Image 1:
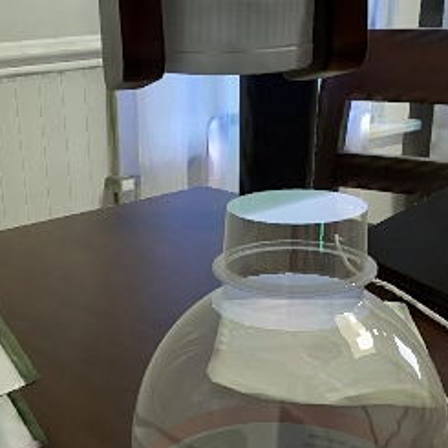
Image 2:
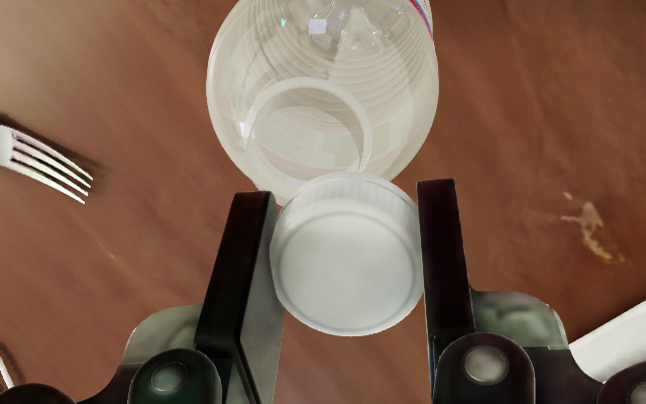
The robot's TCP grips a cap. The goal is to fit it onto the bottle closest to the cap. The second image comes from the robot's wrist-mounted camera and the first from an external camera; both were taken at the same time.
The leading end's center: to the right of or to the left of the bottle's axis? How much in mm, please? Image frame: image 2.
right, 13 mm
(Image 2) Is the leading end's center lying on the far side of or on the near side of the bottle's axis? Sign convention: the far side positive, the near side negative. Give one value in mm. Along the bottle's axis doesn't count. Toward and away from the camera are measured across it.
+3
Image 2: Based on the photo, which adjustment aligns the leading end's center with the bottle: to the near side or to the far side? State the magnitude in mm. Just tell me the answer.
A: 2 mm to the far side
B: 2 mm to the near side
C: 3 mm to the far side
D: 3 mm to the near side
D
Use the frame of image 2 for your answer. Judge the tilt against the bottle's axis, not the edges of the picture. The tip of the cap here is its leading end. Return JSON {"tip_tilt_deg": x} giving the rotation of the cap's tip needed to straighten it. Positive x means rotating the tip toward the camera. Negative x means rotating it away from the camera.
{"tip_tilt_deg": 2.1}
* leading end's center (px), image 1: [225, 63]
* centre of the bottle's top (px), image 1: [296, 205]
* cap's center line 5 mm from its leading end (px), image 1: [226, 32]
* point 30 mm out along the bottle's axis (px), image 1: [304, 21]
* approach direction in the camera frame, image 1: [0.05, 0.90, 0.43]
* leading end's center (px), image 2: [350, 241]
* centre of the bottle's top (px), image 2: [301, 160]
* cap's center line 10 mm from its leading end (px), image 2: [346, 268]
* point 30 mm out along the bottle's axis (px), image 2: [281, 230]
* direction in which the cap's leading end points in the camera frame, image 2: [0.11, -0.43, 0.90]
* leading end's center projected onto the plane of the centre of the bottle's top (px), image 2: [357, 184]
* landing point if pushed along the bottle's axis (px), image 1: [224, 201]
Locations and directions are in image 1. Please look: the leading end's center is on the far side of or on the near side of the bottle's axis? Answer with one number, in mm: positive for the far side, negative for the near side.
+3
